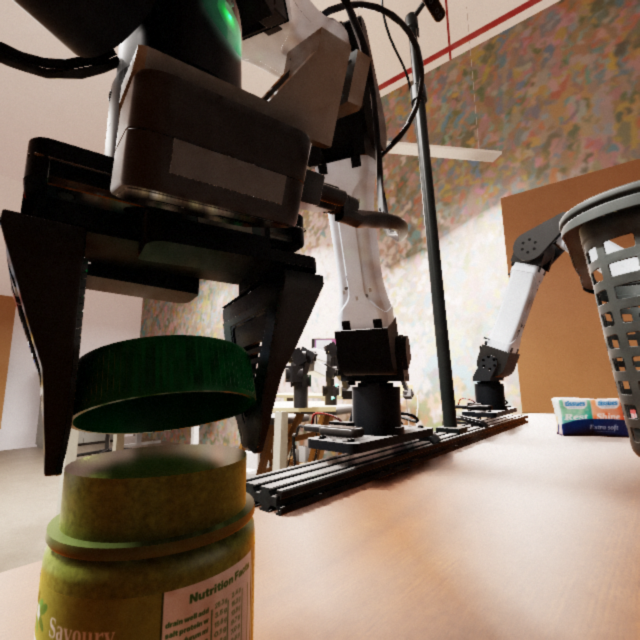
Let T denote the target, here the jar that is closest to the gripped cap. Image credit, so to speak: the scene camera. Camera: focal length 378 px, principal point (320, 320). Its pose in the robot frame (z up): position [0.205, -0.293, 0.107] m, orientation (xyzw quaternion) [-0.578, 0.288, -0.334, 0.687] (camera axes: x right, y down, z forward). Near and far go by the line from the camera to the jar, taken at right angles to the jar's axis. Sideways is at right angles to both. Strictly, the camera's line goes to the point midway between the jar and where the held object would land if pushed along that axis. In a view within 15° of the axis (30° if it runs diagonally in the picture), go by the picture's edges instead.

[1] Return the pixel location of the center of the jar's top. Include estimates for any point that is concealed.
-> (162, 457)
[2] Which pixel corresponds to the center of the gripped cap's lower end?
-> (169, 415)
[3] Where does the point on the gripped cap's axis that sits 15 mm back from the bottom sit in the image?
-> (168, 377)
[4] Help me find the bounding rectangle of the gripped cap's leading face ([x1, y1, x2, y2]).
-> [66, 390, 256, 434]
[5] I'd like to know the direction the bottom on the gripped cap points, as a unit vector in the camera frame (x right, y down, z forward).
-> [0.19, 0.90, -0.38]
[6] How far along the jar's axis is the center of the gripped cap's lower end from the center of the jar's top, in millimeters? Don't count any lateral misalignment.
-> 14 mm
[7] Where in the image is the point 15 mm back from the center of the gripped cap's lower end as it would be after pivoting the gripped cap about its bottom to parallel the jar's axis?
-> (171, 376)
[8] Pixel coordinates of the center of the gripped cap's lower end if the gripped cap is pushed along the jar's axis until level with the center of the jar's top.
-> (167, 453)
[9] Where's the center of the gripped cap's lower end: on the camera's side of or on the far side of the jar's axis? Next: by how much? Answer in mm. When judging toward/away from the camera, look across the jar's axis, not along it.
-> 8 mm to the far side
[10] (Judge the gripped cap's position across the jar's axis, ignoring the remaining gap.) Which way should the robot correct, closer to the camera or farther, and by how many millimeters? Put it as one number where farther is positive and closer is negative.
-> -8 mm
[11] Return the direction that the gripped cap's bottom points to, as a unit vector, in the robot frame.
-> [-0.07, -0.28, -0.96]
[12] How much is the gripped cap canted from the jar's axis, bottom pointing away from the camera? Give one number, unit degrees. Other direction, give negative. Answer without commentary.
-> -16
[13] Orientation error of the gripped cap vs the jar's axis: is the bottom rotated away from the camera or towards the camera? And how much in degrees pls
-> 16° towards
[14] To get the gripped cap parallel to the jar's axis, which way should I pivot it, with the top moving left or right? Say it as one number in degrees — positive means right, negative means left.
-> 5
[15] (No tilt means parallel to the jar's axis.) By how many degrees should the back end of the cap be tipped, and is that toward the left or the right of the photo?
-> 5°, toward the right.
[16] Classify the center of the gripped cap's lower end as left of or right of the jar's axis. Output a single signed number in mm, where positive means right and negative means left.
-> 2
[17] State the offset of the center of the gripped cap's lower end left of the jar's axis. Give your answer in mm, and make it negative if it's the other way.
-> -2
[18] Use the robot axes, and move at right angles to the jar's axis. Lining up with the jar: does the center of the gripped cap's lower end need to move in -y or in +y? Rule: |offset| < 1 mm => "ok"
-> -y
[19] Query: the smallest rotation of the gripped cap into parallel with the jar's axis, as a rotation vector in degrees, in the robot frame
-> [16, -4, 0]
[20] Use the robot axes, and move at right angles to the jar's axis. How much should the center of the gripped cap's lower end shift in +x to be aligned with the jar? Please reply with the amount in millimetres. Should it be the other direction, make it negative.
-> -5
